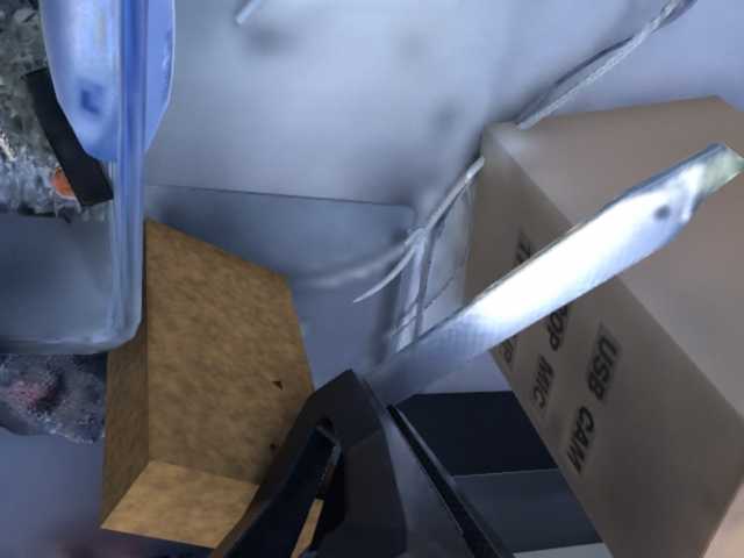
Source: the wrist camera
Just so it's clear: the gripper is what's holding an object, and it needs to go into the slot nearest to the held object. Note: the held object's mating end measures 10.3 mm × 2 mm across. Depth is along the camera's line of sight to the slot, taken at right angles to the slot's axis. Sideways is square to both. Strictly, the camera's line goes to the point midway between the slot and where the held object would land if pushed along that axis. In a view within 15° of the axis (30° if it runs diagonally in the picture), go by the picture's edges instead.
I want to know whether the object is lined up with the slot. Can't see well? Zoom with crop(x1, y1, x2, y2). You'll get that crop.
crop(210, 320, 410, 520)
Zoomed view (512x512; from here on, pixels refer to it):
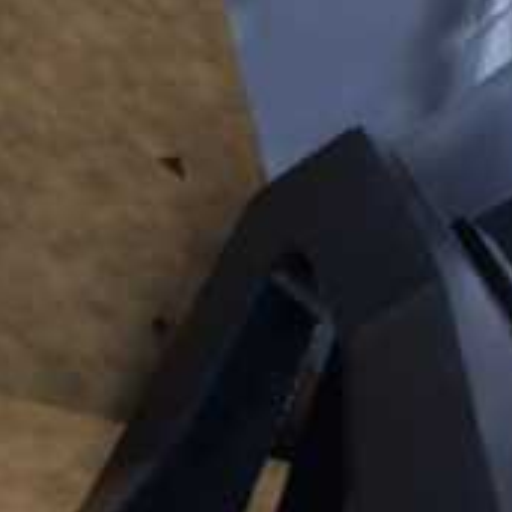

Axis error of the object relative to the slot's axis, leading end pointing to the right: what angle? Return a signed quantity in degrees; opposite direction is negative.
-15

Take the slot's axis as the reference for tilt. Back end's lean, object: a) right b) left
a

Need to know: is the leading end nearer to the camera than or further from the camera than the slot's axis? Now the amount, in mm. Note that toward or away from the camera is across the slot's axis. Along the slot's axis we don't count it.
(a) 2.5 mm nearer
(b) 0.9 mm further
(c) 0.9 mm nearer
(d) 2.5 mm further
d

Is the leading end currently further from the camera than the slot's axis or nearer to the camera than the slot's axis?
further
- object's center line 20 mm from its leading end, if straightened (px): [335, 182]
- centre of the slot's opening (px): [210, 349]
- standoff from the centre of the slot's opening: 1.1 mm
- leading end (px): [217, 320]
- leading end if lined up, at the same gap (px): [217, 342]
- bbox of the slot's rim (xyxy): [151, 316, 269, 382]
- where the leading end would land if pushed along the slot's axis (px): [210, 328]
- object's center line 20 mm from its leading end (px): [378, 217]
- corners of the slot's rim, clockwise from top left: [151, 316], [261, 346], [269, 382], [157, 353]
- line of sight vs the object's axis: 60 degrees
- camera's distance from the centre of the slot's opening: 18.6 cm
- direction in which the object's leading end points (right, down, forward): [-0.78, 0.54, 0.32]
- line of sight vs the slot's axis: 53 degrees

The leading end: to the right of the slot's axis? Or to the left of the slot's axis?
left

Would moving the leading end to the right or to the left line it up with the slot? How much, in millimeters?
1.4 mm right

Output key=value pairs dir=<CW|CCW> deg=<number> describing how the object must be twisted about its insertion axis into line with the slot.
dir=CCW deg=13

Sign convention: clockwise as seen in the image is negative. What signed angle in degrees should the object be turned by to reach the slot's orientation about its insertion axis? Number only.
13
